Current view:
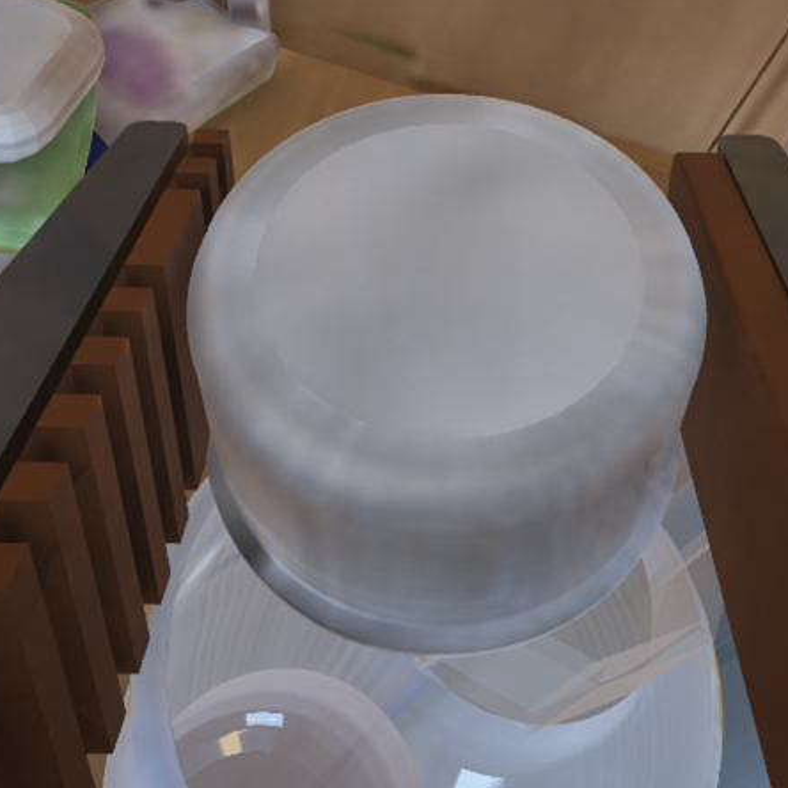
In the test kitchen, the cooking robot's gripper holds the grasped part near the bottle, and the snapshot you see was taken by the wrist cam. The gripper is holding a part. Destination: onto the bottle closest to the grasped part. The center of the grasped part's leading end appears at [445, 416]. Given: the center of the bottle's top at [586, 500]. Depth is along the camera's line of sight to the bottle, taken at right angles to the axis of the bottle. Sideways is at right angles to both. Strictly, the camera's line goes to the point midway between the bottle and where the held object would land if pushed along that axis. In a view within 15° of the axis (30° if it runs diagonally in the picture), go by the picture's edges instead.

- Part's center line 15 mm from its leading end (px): [450, 283]
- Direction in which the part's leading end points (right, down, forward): [-0.05, 0.65, 0.76]
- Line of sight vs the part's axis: 28°
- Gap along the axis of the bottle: 6.1 mm
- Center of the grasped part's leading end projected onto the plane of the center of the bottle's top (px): [422, 455]
